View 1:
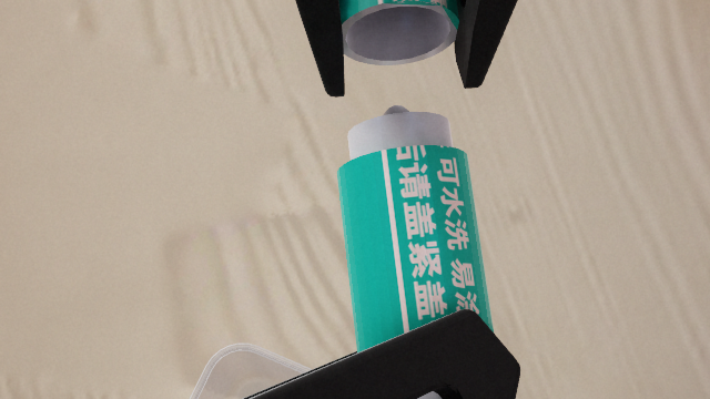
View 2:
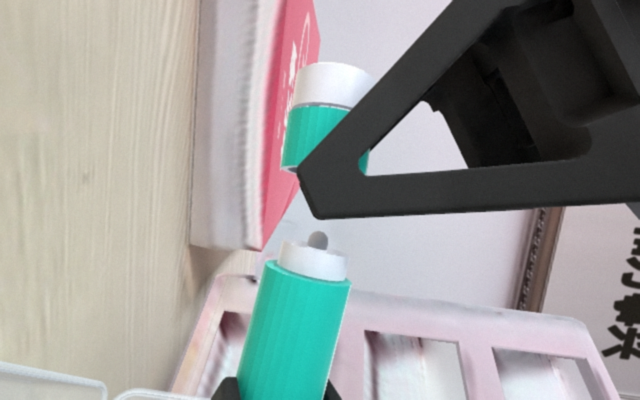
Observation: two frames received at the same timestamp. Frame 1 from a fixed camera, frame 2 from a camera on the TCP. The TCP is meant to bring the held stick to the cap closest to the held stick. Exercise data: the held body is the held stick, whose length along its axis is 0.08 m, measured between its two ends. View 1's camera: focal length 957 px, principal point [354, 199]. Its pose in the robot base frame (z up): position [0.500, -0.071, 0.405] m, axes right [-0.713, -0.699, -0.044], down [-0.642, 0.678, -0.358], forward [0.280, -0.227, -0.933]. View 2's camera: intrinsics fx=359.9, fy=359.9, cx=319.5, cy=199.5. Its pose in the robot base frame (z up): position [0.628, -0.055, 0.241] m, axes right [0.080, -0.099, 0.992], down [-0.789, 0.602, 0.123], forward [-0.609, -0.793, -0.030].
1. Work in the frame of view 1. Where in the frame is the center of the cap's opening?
[398, 34]
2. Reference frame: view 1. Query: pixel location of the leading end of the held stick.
[395, 106]
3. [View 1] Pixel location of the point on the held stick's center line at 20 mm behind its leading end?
[408, 205]
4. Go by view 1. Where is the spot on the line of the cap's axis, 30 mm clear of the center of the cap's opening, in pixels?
[413, 172]
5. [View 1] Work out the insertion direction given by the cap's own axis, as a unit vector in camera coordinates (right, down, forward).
[-0.08, -0.93, 0.35]
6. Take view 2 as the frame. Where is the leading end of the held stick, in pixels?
[320, 231]
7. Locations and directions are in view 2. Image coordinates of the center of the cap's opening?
[323, 174]
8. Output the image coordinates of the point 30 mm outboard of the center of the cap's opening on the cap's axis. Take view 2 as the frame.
[308, 276]
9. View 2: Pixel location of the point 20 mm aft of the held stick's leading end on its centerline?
[303, 299]
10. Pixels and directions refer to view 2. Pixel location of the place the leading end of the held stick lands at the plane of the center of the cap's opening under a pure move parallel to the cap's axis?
[328, 173]
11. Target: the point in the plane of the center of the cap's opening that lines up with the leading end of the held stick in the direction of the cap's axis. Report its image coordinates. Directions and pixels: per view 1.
[387, 31]
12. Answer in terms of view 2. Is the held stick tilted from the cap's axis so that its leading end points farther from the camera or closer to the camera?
closer
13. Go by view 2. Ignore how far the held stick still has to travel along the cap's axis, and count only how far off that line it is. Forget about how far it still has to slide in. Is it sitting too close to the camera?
Yes
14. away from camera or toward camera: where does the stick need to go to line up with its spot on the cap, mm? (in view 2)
away from camera, 2 mm
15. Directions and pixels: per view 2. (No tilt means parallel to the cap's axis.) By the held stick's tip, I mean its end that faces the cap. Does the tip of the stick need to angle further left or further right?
Further left
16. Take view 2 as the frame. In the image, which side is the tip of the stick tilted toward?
Right
